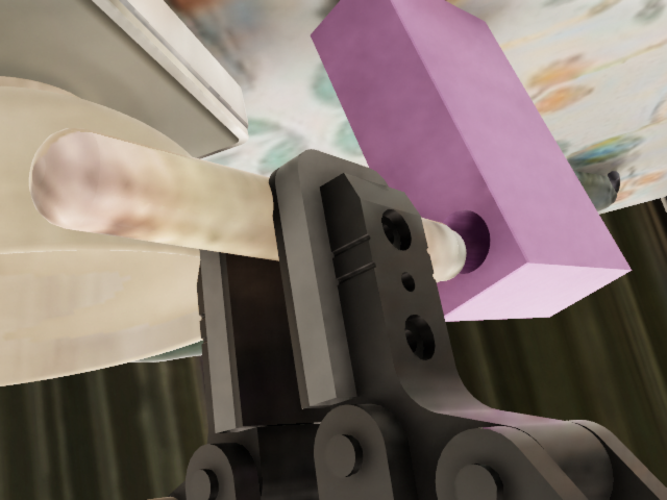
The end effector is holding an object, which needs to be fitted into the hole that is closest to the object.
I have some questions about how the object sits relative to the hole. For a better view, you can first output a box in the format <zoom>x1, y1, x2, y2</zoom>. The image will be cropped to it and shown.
<zoom>360, 190, 510, 340</zoom>
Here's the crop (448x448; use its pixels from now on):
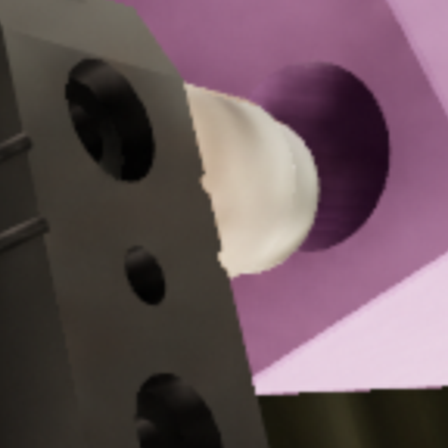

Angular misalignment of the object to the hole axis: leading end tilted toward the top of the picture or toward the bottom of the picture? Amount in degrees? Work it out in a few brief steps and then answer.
Leading end at [260, 197]
10 mm back along its center line: [175, 179]
If it were straight, that would be at [172, 190]
The difference has a component of 11.6 px toward the top of the picture
At about 14.93 px/mm, that's 11.6 / 14.93 = 0.8 mm
Its tail end leans asin(0.8 / 10) = 5° that way, so its leading end points toward the bottom of the picture
Answer: down, 5°

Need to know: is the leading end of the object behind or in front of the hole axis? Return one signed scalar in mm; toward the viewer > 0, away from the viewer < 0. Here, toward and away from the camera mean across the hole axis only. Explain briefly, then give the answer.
Leading end at [260, 197], hole at [306, 156]
Gap along the axis ≈ 2.2 mm
Pushed straight in, it lands at [278, 198]
Its miss has a component of 24.6 px away from the viewer
Scale that way ≈ 11.82 px/mm
Offset = 24.6 / 11.82 = 2.1 mm
Answer: -2.1
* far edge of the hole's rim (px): [228, 150]
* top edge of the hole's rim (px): [315, 60]
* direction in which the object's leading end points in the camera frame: [0.69, 0.12, 0.72]
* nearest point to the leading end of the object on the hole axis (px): [288, 154]
